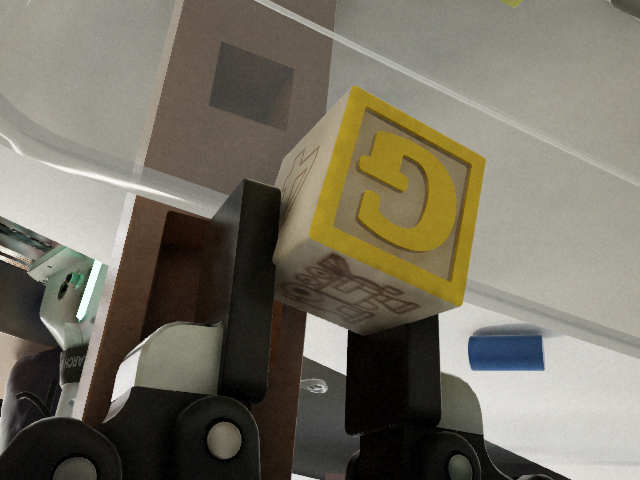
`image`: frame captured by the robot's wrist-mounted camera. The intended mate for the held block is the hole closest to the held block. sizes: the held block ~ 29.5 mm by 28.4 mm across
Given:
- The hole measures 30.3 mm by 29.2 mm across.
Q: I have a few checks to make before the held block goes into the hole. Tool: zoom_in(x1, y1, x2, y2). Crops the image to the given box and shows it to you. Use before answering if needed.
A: zoom_in(130, 90, 520, 480)
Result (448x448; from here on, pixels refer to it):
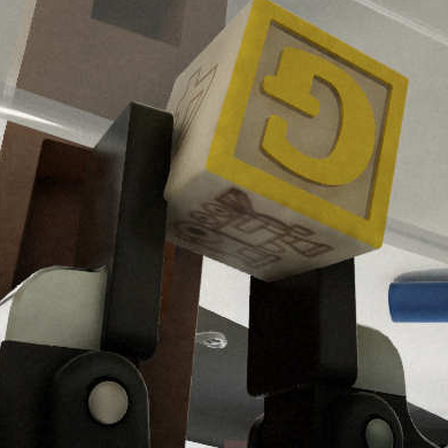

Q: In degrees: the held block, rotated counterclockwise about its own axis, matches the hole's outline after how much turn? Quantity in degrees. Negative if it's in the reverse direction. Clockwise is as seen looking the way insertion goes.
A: 9

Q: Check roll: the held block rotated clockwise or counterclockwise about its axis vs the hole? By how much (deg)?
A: 9° clockwise

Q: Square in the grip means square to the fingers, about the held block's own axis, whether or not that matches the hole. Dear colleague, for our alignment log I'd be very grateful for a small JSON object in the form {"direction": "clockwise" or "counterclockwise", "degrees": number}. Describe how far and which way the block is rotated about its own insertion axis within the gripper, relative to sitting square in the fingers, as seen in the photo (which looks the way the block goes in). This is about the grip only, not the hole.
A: {"direction": "clockwise", "degrees": 11}

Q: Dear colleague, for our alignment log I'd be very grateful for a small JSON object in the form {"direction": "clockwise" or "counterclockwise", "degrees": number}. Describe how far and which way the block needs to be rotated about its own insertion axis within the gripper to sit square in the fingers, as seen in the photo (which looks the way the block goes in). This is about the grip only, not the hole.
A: {"direction": "counterclockwise", "degrees": 11}

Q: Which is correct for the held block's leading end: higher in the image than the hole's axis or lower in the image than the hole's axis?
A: Higher

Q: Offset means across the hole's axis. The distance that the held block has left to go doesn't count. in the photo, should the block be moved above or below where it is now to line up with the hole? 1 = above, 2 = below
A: 2

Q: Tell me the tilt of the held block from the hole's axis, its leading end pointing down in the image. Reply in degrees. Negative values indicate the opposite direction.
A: -4
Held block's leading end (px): (223, 180)
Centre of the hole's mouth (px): (104, 227)
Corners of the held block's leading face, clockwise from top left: (175, 77), (305, 142), (272, 286), (125, 224)
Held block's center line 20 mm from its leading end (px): (281, 143)
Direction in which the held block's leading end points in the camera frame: [-0.44, 0.29, 0.85]
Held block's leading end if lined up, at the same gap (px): (139, 192)
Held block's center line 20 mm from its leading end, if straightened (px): (278, 134)
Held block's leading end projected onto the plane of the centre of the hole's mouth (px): (180, 215)
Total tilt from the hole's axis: 4°
